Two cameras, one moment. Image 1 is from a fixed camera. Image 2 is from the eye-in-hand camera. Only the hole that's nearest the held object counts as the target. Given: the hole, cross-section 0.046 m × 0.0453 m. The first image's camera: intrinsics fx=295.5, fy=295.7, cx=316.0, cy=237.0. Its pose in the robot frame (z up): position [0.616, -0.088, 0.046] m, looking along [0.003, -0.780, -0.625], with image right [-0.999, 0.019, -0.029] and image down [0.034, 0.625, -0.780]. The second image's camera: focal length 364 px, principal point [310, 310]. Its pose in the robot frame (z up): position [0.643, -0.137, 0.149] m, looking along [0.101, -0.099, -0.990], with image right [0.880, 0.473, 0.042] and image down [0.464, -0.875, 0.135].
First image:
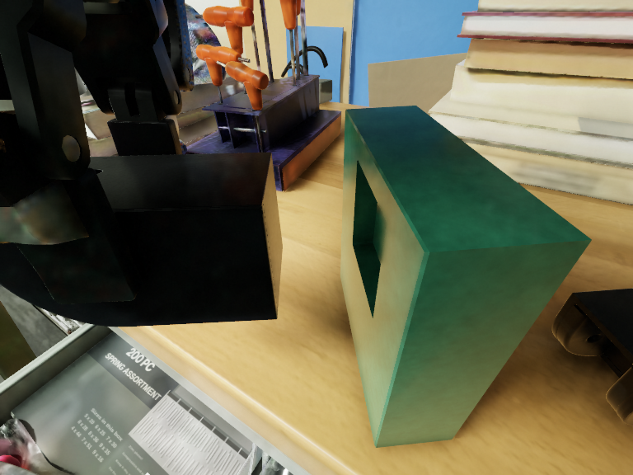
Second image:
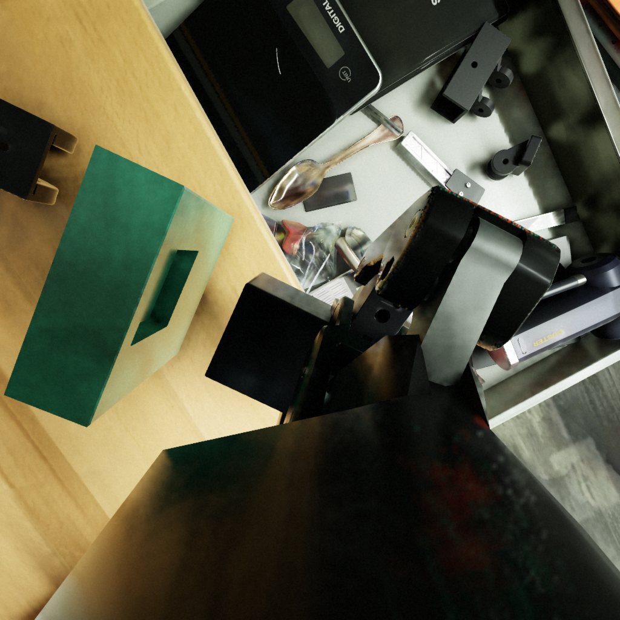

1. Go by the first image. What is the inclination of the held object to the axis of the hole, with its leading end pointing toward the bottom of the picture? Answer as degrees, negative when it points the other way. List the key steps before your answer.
Leading end at [275, 231]
50 mm back along its center line: [136, 239]
If it were straight, that would be at [135, 241]
The difference has a component of 2.3 px toward the top of the picture
At about 2.79 px/mm, that's 2.3 / 2.79 = 0.8 mm
Its back end leans asin(0.8 / 50) = 1° that way, so its leading end points toward the bottom of the picture
Answer: 1
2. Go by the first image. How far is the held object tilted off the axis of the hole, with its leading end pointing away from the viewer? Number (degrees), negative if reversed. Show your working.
If it were straight, the held object would be seen about 95° from end-on
It's seen about 96° from end-on
Its back end leans 96 - 95 = 1° away from the viewer, so its leading end points toward the viewer
Answer: -1
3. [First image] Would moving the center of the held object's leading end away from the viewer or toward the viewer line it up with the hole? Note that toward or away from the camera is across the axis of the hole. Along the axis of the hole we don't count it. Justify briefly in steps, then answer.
The first image: leading end at [275, 231], hole at [364, 236]
The second image: leading end at [234, 318], hole at [168, 293]
Let g be the gap along the axis, d the offset away from the first image's camera, and s the offset downward in the first image
s ≈ -4.5 mm
In the first image it looks 31.9 mm out along the axis: 0.98 g + 0.21 d = 31.9
In the second image it looks -1.8 mm across the axis (down is positive): 0.63 d - 0.78 s = -1.8
Solving: g = 34.4 mm, d = -8.4 mm
Answer: Away
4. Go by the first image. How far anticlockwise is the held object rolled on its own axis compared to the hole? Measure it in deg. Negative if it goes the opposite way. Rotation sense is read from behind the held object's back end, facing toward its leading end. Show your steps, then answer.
Across its leading end, its midline runs from [267, 173] to [281, 277]
Matched to the hole, that would run from [267, 175] to [281, 274]
So it's rolled about 4° anticlockwise
Answer: 4
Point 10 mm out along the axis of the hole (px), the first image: [339, 238]
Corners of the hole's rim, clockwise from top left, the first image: [357, 158], [386, 222], [372, 319], [352, 244]
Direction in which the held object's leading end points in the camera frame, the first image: [1.00, -0.06, 0.03]
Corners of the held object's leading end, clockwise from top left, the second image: [246, 281], [260, 270], [226, 344], [202, 376]
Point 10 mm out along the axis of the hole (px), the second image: [187, 301]
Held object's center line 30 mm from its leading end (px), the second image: [293, 345]
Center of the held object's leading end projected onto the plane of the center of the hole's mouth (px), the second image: [165, 287]
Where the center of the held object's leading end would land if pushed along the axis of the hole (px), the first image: [368, 224]
